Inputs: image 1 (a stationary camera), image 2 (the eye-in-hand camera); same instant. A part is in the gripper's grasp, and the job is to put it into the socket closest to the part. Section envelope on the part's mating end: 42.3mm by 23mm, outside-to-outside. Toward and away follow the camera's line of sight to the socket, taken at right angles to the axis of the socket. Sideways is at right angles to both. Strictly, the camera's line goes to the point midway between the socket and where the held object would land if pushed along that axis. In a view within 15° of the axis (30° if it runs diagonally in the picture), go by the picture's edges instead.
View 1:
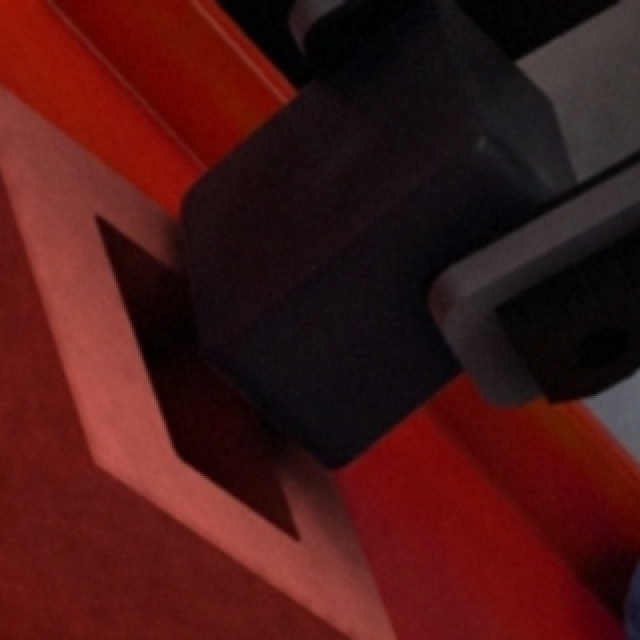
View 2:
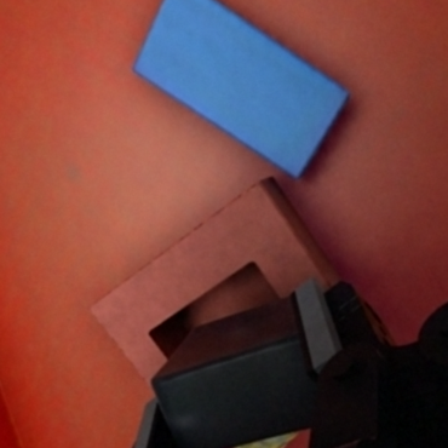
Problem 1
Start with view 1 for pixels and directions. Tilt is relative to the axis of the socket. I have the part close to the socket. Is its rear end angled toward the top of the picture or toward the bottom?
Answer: Top
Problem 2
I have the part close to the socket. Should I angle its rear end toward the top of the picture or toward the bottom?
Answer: Bottom
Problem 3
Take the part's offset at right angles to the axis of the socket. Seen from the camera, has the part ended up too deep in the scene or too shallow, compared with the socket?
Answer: Too deep
